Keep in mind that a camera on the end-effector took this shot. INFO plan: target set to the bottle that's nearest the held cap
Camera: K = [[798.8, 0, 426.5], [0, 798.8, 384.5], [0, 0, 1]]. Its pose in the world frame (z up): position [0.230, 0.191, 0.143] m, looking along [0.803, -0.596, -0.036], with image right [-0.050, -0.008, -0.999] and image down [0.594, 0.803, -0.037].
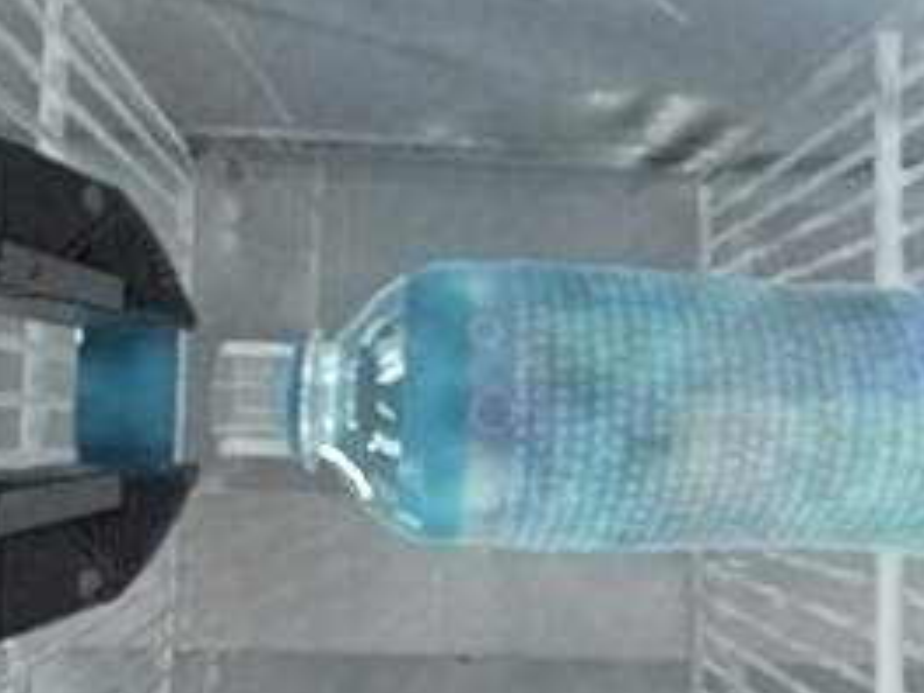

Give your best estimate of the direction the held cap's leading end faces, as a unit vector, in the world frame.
[0.22, -0.18, -0.96]

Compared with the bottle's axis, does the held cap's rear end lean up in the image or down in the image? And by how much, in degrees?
down, 1.4 degrees

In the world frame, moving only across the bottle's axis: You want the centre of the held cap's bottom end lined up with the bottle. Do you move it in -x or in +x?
+x

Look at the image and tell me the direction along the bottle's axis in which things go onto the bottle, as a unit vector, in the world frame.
[0.00, 0.00, -1.00]

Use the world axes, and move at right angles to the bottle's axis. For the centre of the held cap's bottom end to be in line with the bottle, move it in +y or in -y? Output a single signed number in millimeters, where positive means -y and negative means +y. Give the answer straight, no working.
2

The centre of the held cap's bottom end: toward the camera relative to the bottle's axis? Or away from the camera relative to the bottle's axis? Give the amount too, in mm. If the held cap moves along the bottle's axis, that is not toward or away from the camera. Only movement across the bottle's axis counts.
Hard to tell from this view: probably between 5 mm toward and 11 mm away. I'd look again from closer, or from another side.

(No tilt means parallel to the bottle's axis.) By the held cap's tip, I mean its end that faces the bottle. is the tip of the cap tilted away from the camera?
yes

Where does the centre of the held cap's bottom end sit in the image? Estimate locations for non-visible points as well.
(177, 396)

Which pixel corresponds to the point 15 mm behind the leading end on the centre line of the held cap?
(105, 395)

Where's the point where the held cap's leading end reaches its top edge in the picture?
(178, 325)

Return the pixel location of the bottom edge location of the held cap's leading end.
(175, 467)

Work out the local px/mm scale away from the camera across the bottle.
1.0

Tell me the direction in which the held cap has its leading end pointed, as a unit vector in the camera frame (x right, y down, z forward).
[0.95, 0.02, 0.32]

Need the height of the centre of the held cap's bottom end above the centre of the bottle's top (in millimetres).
10 mm

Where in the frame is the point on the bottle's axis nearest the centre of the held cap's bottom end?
(180, 395)
